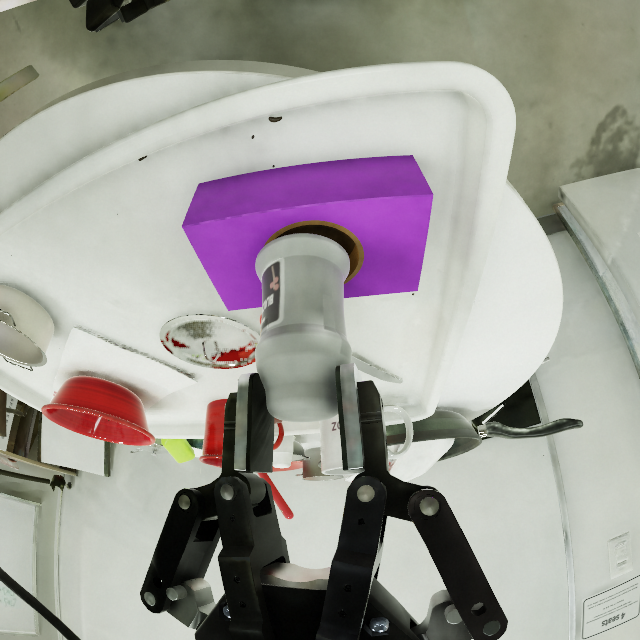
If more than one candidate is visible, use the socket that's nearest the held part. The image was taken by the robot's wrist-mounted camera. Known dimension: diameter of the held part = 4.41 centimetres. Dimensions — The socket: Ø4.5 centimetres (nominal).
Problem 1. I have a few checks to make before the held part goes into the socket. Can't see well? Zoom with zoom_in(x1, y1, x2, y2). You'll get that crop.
zoom_in(110, 110, 430, 430)
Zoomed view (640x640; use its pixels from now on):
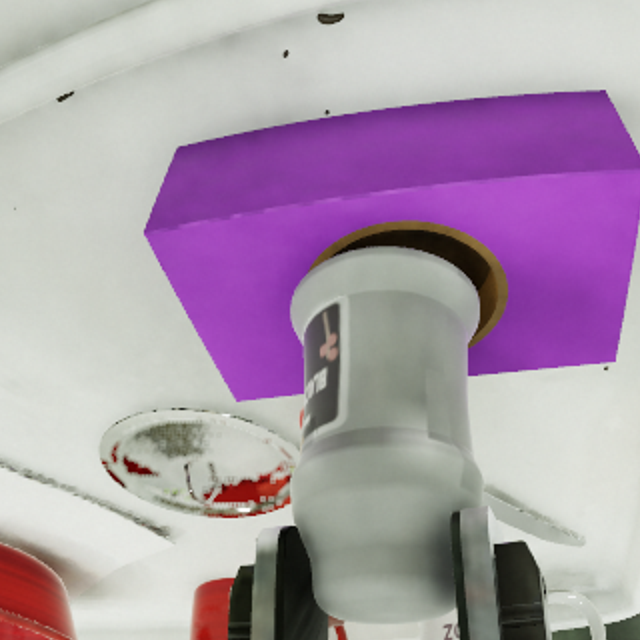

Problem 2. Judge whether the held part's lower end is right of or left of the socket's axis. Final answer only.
left

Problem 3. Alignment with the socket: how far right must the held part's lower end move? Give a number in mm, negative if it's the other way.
4.9

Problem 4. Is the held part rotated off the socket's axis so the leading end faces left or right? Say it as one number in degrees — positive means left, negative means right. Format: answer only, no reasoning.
0

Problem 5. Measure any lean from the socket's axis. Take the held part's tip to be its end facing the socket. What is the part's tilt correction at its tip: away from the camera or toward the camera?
The tip needs 5° away from the camera.

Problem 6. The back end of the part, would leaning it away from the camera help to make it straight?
No

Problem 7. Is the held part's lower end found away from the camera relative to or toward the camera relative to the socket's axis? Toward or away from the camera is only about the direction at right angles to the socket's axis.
toward

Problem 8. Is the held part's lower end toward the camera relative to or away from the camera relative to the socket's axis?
toward
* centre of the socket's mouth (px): (405, 300)
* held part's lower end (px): (385, 308)
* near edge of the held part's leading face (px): (382, 243)
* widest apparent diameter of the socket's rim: 185 px
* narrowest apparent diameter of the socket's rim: 129 px
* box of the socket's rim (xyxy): [312, 229, 498, 358]
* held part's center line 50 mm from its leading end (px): (387, 509)
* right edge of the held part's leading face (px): (478, 307)
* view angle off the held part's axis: 52°
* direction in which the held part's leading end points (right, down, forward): [-0.03, -0.88, 0.48]
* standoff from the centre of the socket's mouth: 4.9 mm
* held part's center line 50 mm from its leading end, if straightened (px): (388, 500)
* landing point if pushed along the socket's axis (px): (385, 294)
